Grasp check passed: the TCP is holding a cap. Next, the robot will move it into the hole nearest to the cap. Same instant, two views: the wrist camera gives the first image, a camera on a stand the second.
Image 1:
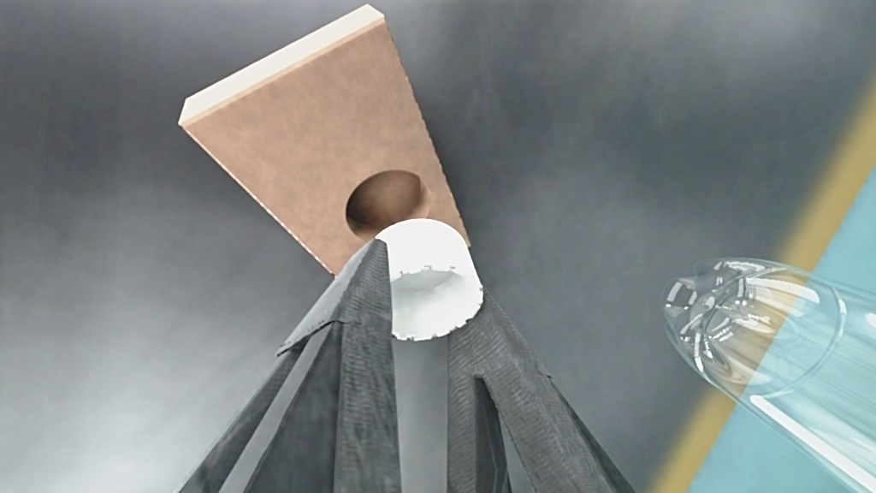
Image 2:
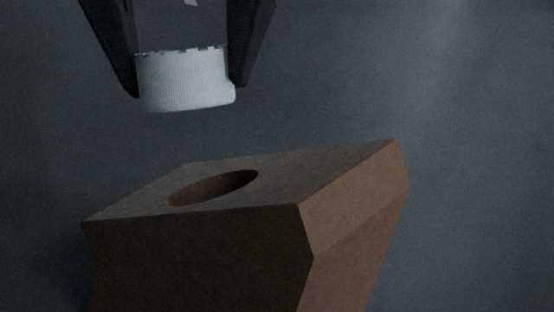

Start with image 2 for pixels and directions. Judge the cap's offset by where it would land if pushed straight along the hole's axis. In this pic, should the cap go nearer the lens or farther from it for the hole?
Farther
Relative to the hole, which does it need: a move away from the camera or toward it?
away
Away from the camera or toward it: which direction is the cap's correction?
Away from the camera.
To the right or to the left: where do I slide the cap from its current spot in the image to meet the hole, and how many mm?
To the left, 0.9 mm
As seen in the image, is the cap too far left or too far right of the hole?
Too far right
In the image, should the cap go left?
Yes
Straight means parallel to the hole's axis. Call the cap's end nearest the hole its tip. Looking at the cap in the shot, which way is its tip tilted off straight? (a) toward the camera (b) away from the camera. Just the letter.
a
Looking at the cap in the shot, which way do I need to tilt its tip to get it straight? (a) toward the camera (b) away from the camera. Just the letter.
b
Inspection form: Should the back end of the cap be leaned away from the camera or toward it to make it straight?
The back end should be leaned 5° toward the camera.
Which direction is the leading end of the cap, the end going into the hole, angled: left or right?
left
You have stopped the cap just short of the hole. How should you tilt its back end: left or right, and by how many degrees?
Left, 12°
